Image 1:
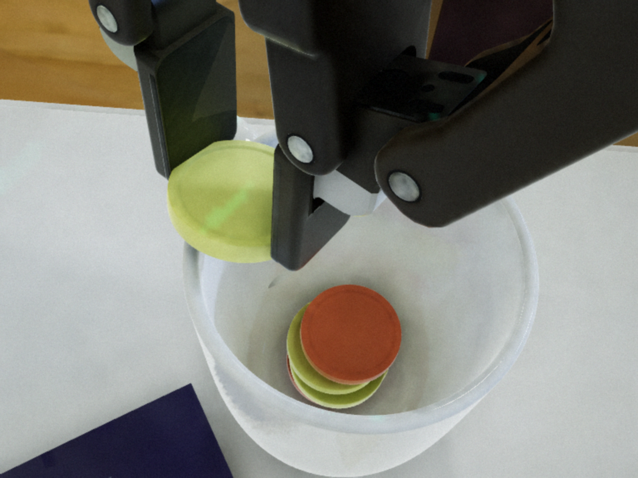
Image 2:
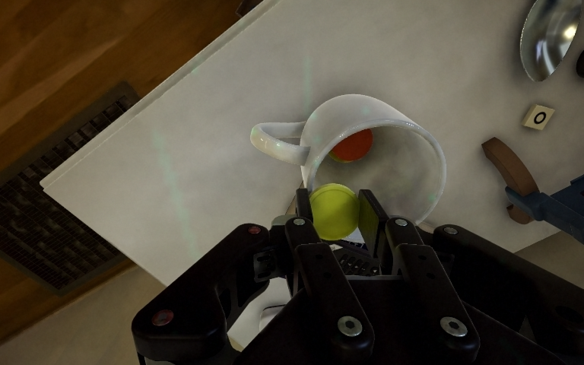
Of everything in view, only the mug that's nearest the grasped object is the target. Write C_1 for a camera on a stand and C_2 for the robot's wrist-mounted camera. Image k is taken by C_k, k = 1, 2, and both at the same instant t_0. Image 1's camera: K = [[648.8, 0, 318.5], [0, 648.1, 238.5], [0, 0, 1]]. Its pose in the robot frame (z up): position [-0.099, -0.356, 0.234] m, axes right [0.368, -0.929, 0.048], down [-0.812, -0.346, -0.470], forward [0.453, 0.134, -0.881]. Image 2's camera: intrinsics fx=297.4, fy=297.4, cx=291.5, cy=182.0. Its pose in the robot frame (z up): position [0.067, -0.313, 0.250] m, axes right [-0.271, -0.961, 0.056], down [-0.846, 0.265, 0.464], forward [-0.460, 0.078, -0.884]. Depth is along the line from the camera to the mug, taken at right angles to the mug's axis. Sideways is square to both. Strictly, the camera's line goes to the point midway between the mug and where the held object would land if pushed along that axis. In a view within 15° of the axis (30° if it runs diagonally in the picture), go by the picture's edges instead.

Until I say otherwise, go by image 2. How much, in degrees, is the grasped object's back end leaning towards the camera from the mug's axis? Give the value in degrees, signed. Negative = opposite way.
+13
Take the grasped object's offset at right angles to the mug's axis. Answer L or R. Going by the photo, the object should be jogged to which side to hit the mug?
R
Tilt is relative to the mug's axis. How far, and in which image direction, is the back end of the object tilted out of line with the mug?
5° to the right
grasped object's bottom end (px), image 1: (241, 206)
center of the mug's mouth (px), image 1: (361, 251)
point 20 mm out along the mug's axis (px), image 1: (372, 206)
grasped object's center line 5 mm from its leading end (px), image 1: (243, 191)
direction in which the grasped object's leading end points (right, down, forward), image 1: [-0.18, 0.63, 0.75]
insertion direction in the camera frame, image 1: [-0.05, 0.47, 0.88]
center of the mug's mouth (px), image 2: (376, 188)
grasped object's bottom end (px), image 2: (331, 210)
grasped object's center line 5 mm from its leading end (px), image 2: (333, 213)
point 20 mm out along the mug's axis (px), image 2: (388, 207)
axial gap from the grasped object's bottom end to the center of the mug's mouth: 6 mm
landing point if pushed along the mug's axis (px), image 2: (329, 205)
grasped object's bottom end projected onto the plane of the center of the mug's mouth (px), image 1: (242, 218)
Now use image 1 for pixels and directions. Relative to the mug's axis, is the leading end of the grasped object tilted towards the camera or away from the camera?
towards
